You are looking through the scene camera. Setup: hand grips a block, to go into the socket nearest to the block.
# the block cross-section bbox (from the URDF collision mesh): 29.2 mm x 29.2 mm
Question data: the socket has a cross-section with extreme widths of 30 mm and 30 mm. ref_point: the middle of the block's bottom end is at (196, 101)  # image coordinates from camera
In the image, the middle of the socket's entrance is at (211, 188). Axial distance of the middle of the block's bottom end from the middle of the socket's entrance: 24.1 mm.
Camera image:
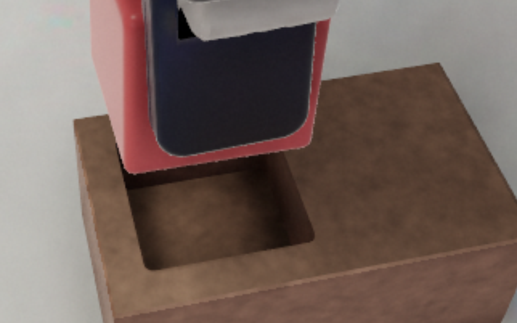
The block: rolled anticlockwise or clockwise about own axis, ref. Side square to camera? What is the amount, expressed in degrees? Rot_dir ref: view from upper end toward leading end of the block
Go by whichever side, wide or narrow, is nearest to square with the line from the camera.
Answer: Anticlockwise, 17 degrees

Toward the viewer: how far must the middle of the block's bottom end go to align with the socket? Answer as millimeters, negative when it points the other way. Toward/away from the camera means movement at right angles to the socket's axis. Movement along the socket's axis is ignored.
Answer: -1.8

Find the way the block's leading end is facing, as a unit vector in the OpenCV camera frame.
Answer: [-0.04, 0.75, 0.66]

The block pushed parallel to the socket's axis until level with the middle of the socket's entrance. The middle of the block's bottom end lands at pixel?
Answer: (193, 195)

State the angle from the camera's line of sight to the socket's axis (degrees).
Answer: 39 degrees

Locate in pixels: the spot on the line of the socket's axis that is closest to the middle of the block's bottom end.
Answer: (216, 94)

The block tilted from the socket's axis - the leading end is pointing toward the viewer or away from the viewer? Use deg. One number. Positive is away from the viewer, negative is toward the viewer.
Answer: -5

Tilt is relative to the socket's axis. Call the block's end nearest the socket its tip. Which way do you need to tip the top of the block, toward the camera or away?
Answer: toward

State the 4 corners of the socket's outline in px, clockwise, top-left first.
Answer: (114, 139), (269, 114), (317, 240), (145, 272)

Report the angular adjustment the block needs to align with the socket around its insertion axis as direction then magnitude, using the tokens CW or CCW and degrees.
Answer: CW 2
